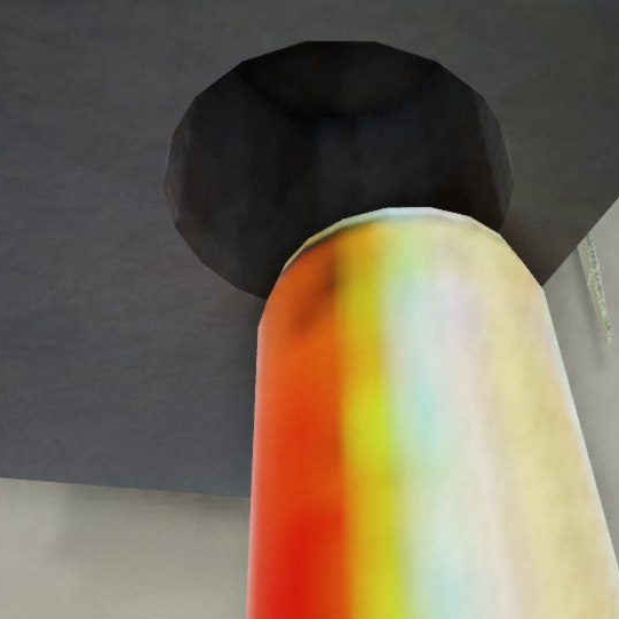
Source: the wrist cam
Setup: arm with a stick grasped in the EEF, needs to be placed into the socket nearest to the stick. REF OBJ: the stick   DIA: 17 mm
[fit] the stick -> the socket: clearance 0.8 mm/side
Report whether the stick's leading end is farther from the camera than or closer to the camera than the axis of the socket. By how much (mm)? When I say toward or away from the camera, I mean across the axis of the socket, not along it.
farther, 7 mm
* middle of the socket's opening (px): (342, 206)
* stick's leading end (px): (398, 297)
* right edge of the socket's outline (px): (513, 193)
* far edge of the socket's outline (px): (354, 312)
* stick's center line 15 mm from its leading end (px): (424, 530)
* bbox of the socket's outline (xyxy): [163, 41, 511, 311]
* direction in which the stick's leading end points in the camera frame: [-0.07, -0.83, 0.55]
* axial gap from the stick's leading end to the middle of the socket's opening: 1 mm
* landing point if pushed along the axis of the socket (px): (397, 286)
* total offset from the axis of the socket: 8 mm
